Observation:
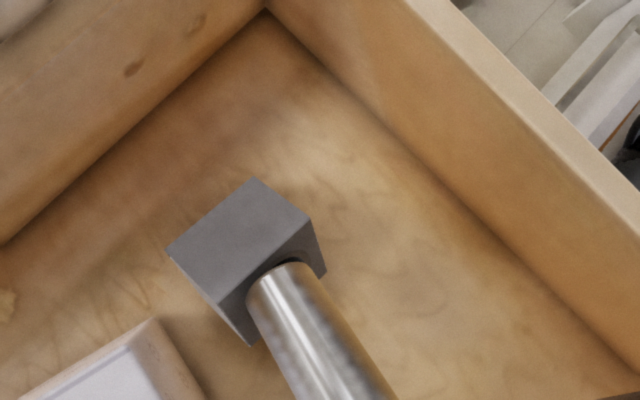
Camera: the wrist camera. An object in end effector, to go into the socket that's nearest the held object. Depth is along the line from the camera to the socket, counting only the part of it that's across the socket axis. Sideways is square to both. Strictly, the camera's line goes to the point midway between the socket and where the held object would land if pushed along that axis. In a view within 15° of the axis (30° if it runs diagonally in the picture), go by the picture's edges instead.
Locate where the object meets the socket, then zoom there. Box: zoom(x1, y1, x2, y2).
zoom(170, 150, 420, 400)
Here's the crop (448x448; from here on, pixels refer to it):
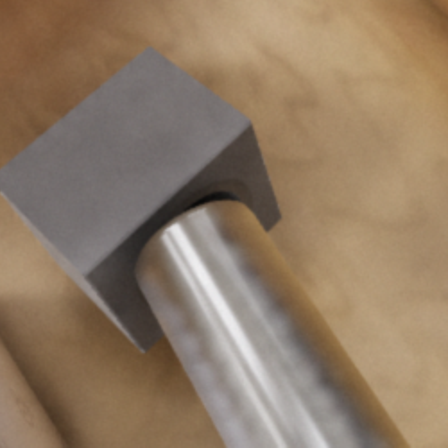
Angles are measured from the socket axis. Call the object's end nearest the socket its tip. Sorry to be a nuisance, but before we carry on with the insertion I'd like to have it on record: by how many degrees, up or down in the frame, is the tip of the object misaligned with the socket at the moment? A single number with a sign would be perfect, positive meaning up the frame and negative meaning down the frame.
+15.0°
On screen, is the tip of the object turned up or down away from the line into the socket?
up
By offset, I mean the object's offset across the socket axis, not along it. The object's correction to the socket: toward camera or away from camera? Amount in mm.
Away from camera, 13.2 mm.
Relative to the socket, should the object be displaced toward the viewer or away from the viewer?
Away from the viewer
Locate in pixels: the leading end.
x=191, y=240
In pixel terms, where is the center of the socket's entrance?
x=196, y=243
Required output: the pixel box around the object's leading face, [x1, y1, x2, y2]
[132, 196, 247, 283]
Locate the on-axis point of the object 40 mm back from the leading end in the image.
x=299, y=418
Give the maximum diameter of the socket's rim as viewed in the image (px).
127 px
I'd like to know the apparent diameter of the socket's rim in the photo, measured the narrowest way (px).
62 px
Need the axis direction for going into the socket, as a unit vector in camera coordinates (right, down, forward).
[-0.70, -0.48, 0.53]
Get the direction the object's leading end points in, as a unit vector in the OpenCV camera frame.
[-0.51, -0.67, 0.54]
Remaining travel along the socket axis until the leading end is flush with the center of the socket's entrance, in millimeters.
6.1 mm
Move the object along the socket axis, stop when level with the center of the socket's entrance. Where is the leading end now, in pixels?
x=171, y=223
